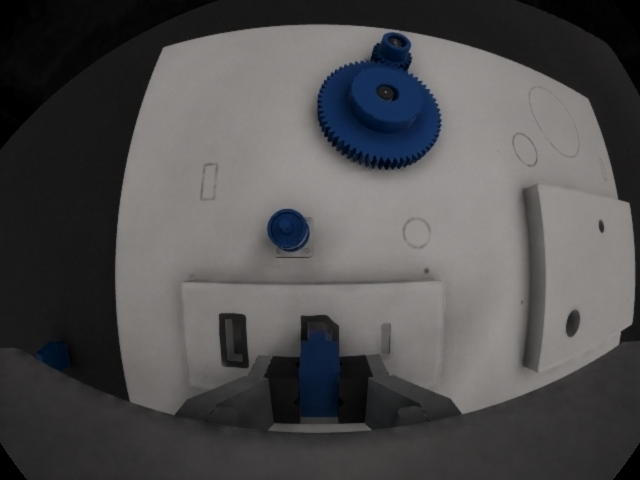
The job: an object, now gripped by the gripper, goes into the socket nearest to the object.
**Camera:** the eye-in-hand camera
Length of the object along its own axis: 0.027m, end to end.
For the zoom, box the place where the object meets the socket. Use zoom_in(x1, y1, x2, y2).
zoom_in(250, 300, 370, 420)
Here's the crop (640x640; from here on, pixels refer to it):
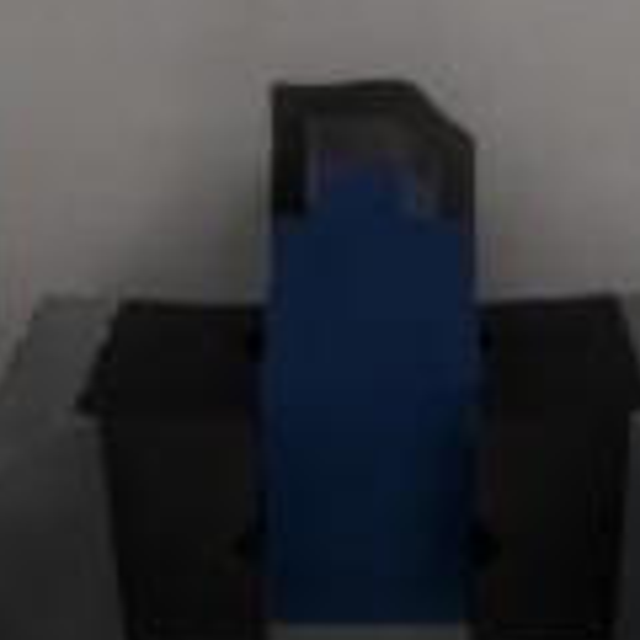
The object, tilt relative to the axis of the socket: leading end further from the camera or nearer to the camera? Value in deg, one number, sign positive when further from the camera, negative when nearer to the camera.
-19
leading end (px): [370, 254]
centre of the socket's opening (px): [372, 231]
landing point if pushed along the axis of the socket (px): [370, 232]
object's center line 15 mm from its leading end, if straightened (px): [371, 324]
